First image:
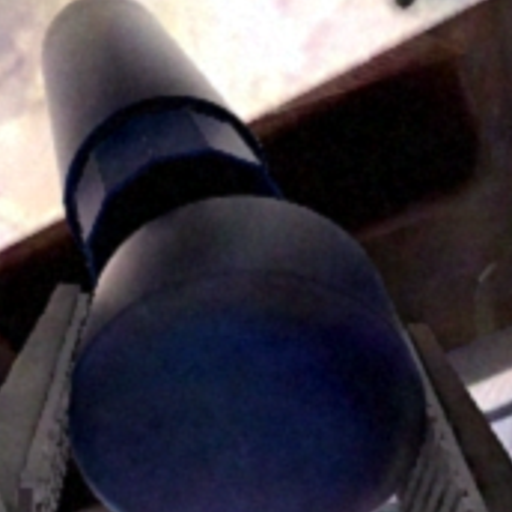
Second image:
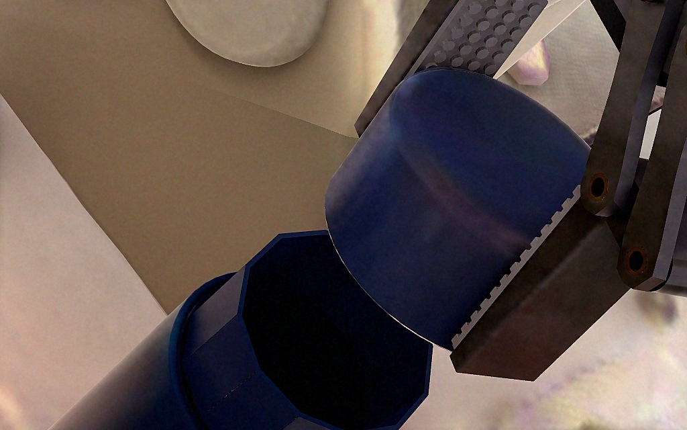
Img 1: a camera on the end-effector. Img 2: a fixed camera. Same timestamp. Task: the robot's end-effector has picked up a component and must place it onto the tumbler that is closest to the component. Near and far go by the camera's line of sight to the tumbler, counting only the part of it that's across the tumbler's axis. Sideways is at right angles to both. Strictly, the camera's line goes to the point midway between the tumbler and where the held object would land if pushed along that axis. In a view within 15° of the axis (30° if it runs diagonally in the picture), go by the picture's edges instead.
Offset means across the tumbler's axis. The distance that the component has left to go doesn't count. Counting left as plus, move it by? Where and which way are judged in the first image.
1.6 mm

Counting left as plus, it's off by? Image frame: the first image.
-1.6 mm

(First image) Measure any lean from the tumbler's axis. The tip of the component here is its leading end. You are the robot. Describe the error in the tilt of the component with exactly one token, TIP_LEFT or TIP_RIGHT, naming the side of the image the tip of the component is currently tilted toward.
TIP_RIGHT

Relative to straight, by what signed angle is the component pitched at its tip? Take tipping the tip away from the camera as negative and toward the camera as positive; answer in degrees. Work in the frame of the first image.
-9°

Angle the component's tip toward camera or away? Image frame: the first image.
toward

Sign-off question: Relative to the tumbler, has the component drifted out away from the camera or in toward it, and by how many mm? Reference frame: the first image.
In toward the camera, 3.1 mm
